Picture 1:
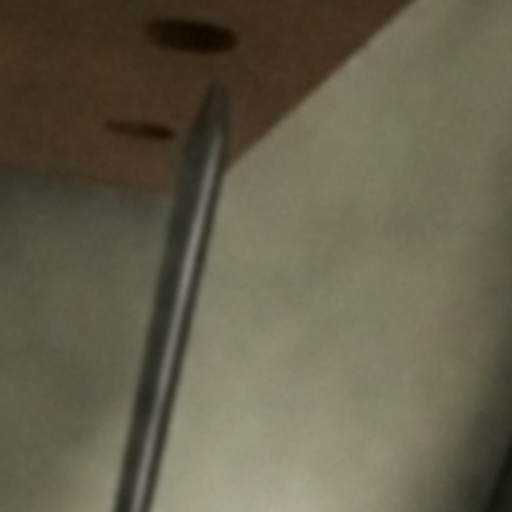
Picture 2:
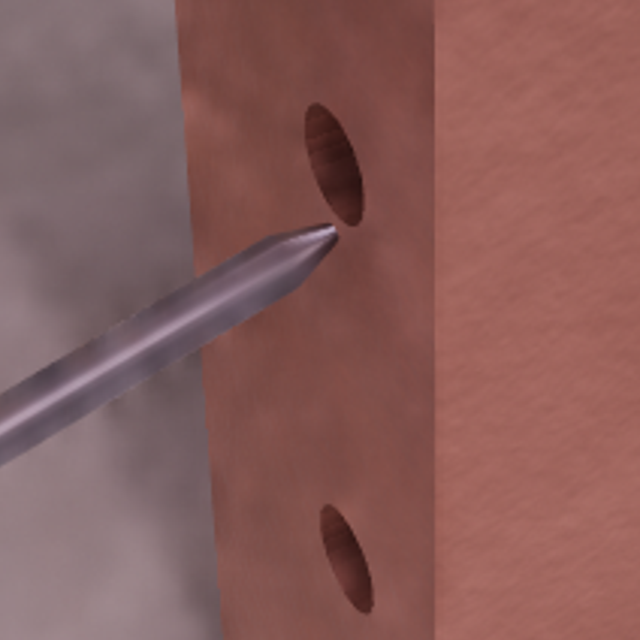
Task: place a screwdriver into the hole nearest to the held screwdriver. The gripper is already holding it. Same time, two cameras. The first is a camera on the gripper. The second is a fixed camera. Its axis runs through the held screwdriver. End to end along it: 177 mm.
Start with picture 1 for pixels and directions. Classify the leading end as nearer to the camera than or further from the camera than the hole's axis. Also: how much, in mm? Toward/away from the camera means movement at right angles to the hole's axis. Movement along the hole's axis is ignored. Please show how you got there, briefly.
Picture 1: leading end at (219, 82), hole at (187, 36)
Picture 2: leading end at (333, 231), hole at (333, 164)
Let g be the gap along the axis, d the offset away from picture 1's camera, and s the offset to the right in picture 1
s ≈ 3.9 mm
In picture 1 it looks 2.8 mm out along the axis: 0.98 g + 0.22 d = 2.8
In picture 2 it looks 4.5 mm across the axis (down is positive): 0.79 d + 0.61 s = 4.5
Solving: g = 2.3 mm, d = 2.7 mm
Answer: 2.7 mm further

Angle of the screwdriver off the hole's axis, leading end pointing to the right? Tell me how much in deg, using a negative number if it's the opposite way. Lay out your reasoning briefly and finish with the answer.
Leading end at (219, 82)
30 mm back along its center line: (148, 427)
If it were straight, that would be at (135, 434)
The difference has a component of 12.0 px to the right
At about 8.86 px/mm, that's 12.0 / 8.86 = 1.4 mm
Its tail end leans asin(1.4 / 30) = 3° that way, so its leading end points to the left
Answer: -3

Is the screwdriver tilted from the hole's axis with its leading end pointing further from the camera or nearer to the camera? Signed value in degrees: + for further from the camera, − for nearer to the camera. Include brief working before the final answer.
If it were straight, the screwdriver would be seen about 79° from end-on
It's seen about 90° from end-on
Its tail end leans 90 - 79 = 11° further from the camera, so its leading end points nearer to the camera
Answer: -11

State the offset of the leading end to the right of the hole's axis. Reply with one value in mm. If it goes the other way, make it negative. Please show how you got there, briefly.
Leading end at (219, 82), hole at (187, 36)
Gap along the axis ≈ 2.3 mm
Pushed straight in, it lands at (226, 50)
Its miss has a component of 42.2 px to the right
Scale that way ≈ 10.94 px/mm
Offset = 42.2 / 10.94 = 3.9 mm
Answer: +3.9
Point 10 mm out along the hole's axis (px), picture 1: (156, 174)
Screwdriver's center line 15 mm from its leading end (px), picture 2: (159, 338)
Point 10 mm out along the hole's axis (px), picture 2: (212, 209)
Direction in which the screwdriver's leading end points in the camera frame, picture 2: [0.83, -0.46, 0.31]
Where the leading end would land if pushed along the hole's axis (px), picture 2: (361, 220)
